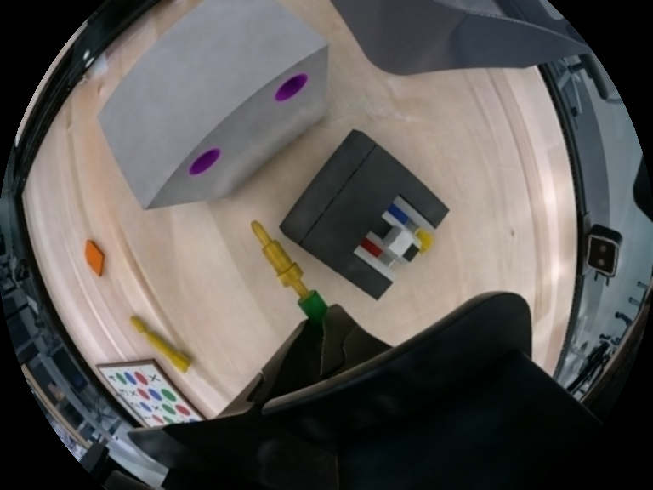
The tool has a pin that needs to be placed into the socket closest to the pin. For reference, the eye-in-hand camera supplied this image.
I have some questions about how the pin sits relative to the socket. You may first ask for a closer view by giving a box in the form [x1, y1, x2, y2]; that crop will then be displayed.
[140, 110, 360, 330]
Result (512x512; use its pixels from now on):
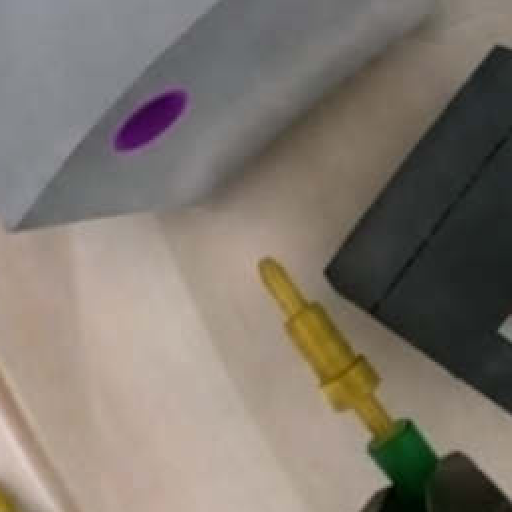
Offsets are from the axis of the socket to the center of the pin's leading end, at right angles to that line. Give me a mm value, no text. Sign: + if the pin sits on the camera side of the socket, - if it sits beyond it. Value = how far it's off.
-6.8
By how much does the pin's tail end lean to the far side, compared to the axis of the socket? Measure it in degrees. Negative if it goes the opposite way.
-1
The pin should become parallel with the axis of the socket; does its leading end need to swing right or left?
Left
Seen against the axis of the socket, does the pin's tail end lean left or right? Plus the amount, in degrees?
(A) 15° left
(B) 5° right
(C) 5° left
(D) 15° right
C
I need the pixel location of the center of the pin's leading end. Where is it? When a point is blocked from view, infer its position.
[262, 259]
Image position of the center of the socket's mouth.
[151, 121]
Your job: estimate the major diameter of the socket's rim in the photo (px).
79 px
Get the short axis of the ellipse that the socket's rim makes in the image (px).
31 px
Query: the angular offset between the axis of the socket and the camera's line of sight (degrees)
66°
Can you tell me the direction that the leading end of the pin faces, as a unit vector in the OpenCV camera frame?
[-0.55, -0.82, -0.16]
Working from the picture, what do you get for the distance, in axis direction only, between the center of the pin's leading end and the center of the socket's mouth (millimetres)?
28.6 mm
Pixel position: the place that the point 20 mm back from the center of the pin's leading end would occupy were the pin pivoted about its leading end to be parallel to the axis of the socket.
[339, 352]
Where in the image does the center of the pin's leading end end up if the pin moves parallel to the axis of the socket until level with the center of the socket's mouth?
[163, 132]
